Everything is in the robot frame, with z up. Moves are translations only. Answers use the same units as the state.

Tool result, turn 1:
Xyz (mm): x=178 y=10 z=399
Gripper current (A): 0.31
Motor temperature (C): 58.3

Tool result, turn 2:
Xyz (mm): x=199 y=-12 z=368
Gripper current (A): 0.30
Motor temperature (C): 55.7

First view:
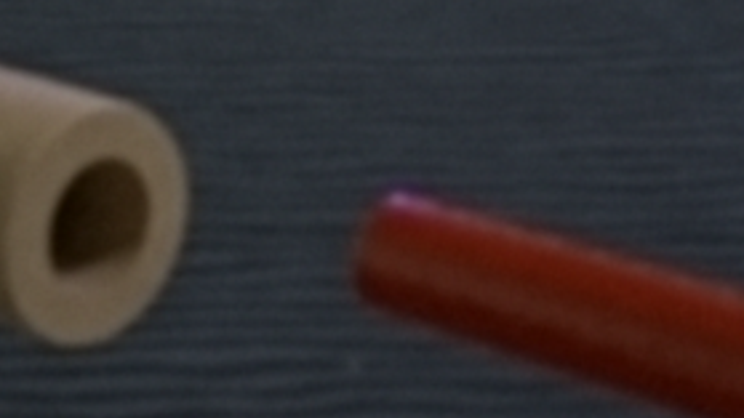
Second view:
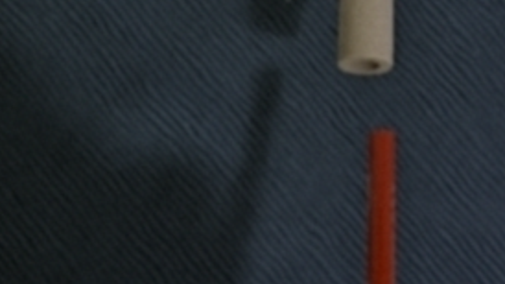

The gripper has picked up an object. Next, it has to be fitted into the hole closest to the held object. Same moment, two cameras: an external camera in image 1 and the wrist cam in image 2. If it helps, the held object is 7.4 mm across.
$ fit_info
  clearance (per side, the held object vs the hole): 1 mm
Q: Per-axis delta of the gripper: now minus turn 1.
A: x=21 y=-22 z=-31

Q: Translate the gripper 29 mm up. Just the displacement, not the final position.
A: x=0 y=0 z=29
